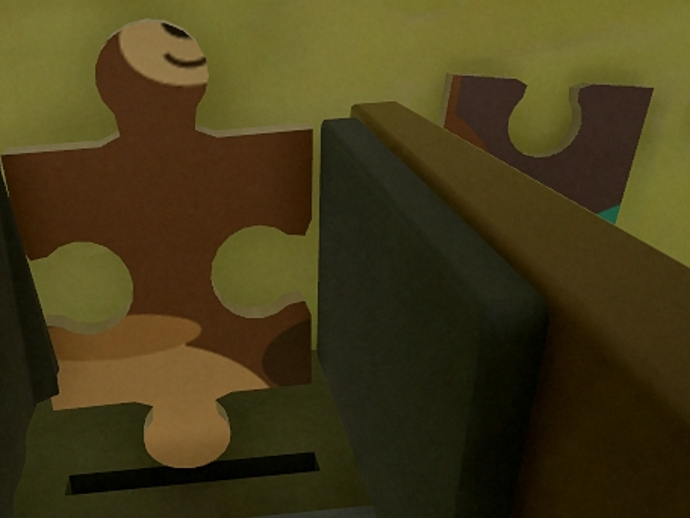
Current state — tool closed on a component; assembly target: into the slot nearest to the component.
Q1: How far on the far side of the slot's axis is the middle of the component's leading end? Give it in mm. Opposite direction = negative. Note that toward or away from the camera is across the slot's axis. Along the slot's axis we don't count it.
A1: 0.3

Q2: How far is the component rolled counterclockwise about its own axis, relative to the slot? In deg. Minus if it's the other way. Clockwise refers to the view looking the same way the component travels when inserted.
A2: 1

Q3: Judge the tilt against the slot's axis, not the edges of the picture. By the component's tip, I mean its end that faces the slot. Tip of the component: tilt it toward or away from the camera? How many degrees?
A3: Toward, 6°

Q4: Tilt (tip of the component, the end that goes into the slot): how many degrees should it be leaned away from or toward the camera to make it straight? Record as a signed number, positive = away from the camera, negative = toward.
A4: -6°

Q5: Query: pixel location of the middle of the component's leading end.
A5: x=190, y=461

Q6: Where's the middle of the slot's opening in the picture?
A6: x=192, y=473

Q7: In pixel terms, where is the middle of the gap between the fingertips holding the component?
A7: x=174, y=257

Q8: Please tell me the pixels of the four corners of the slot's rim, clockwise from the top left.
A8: x=68, y=475, x=314, y=451, x=320, y=470, x=64, y=495

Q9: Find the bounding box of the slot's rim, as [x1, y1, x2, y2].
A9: [64, 451, 320, 495]

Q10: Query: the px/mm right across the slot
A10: 8.2

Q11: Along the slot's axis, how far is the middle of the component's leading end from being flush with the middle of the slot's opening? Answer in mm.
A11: 1.5 mm
